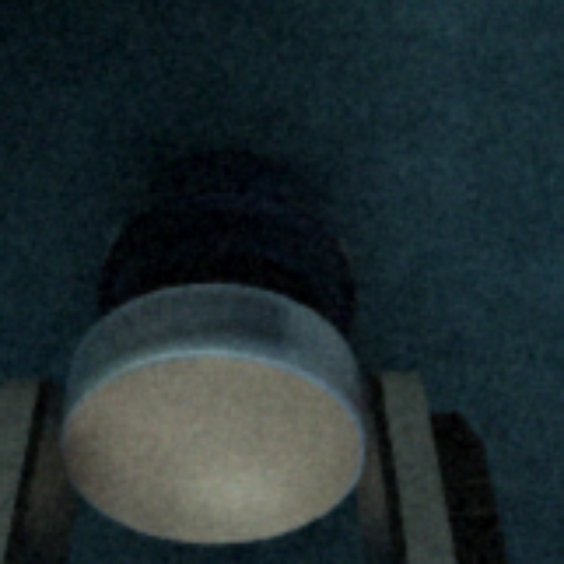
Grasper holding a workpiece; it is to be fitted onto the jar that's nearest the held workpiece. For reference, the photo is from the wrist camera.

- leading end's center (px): (213, 393)
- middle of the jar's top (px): (225, 348)
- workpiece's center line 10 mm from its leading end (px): (212, 449)
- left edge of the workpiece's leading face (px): (69, 389)
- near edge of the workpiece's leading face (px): (216, 282)
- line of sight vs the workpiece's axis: 48°
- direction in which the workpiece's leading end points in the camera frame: [0.06, -0.68, 0.73]
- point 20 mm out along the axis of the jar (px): (224, 430)
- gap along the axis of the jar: 11 mm
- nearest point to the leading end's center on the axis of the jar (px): (225, 392)
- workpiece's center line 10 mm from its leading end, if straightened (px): (211, 437)
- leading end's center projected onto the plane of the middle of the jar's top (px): (215, 348)

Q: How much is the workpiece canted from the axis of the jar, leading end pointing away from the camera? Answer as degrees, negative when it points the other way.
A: -12

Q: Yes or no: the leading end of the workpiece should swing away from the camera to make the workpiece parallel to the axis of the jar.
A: yes
